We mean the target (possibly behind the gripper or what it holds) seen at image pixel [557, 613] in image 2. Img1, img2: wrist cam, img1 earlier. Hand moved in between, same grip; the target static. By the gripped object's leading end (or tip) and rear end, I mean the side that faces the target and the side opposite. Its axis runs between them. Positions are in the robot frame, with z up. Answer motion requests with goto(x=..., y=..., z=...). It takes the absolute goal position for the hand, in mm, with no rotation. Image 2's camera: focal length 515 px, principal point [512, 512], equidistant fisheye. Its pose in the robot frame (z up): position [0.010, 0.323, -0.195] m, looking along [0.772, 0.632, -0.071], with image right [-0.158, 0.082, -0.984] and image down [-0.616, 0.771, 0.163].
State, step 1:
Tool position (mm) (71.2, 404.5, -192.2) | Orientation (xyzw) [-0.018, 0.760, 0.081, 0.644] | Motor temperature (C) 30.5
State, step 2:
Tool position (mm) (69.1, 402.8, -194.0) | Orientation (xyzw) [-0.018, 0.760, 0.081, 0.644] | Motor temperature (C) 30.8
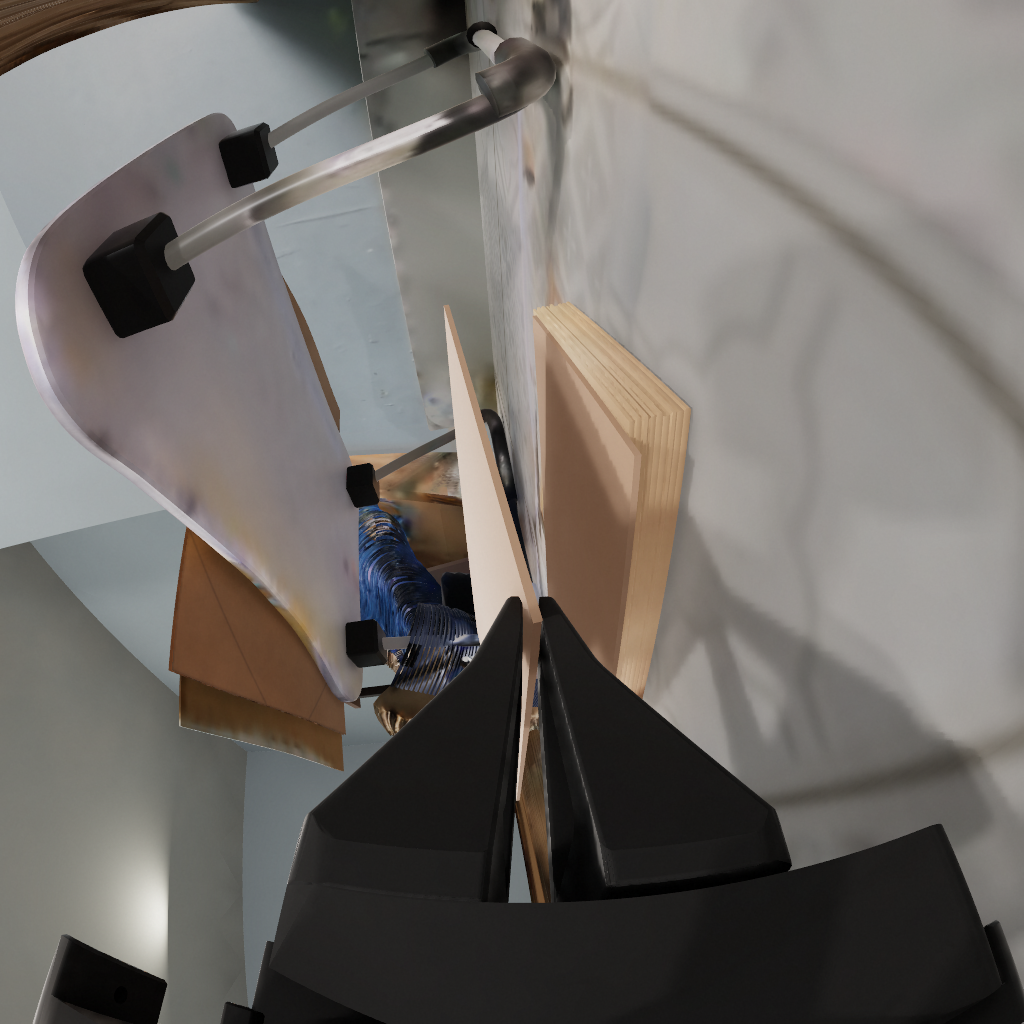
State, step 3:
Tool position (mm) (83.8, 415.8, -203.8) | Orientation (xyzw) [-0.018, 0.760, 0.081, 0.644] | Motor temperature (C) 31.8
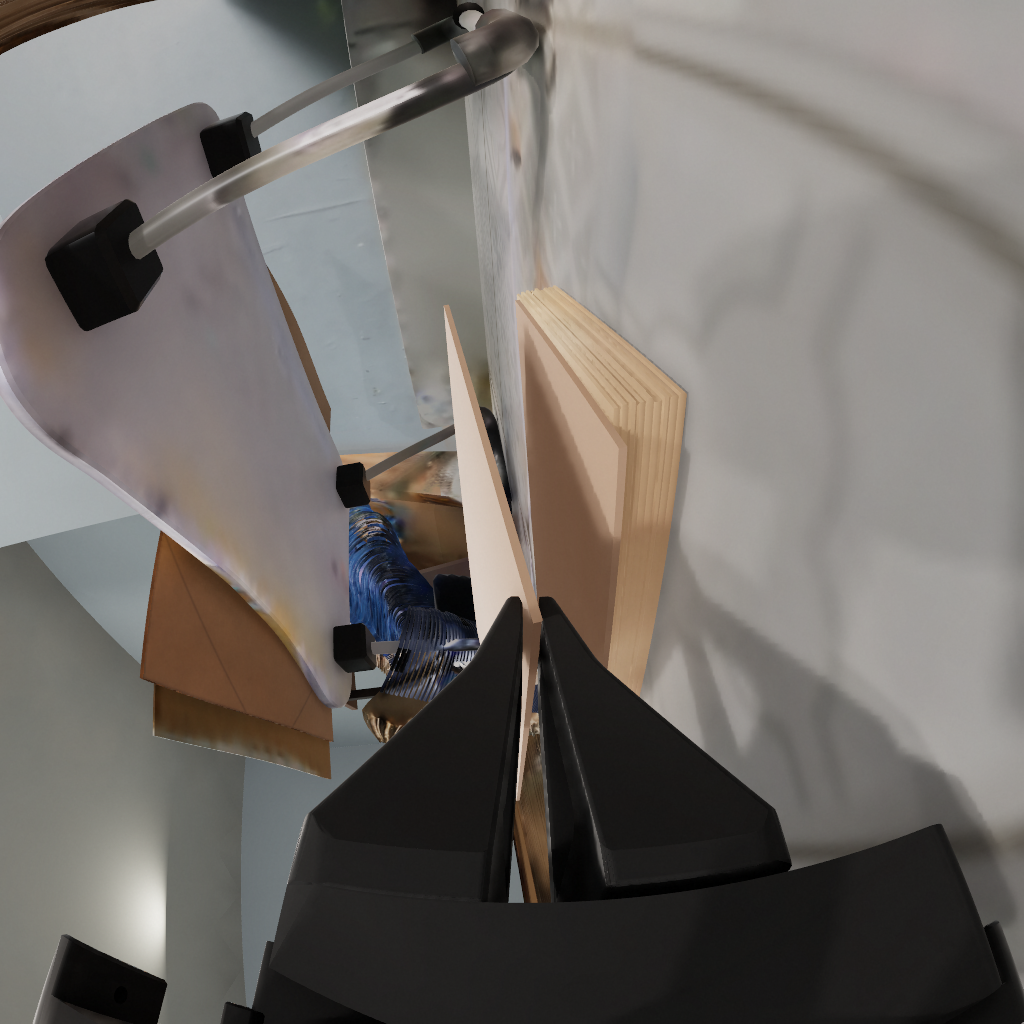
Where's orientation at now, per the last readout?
[-0.018, 0.760, 0.081, 0.644]
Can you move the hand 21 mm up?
goto(x=83.8, y=415.8, z=-182.8)
